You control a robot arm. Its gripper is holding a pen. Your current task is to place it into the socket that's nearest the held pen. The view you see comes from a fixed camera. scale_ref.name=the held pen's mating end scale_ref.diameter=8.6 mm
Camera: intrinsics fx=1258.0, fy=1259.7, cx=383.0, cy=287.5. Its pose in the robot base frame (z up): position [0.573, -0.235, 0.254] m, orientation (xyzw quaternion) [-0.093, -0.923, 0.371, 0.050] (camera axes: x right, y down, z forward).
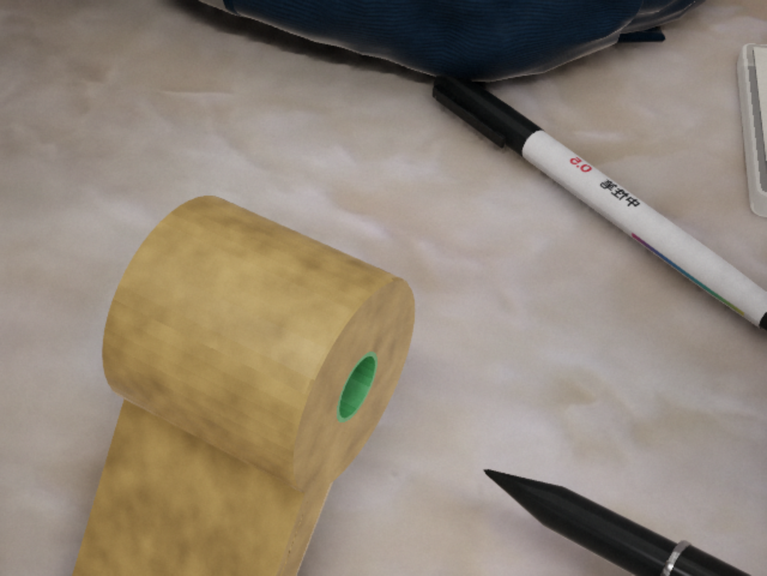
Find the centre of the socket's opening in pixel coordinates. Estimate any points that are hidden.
x=357, y=387

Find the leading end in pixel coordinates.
x=483, y=469

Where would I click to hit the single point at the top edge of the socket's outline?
x=372, y=356

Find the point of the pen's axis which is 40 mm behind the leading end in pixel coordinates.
x=670, y=567

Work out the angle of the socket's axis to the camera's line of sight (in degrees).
71°

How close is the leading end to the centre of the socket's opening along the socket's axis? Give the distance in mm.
28.1 mm

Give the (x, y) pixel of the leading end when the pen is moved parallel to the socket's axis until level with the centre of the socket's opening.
x=360, y=409

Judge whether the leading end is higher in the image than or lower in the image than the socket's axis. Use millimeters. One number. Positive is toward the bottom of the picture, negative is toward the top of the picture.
3.7

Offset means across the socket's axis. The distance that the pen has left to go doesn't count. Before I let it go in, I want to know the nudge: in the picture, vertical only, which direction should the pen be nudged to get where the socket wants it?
Up

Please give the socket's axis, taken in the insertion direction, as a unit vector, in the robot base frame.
[0.73, -0.68, 0.00]

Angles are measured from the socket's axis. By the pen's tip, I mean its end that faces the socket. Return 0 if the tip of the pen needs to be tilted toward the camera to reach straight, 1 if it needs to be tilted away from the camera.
0

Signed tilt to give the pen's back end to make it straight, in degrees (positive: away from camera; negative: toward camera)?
+9°

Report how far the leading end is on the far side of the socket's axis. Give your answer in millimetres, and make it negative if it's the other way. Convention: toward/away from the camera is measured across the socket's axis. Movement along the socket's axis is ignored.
7.3

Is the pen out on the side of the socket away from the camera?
Yes

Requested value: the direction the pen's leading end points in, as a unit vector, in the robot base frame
[0.65, -0.75, -0.11]
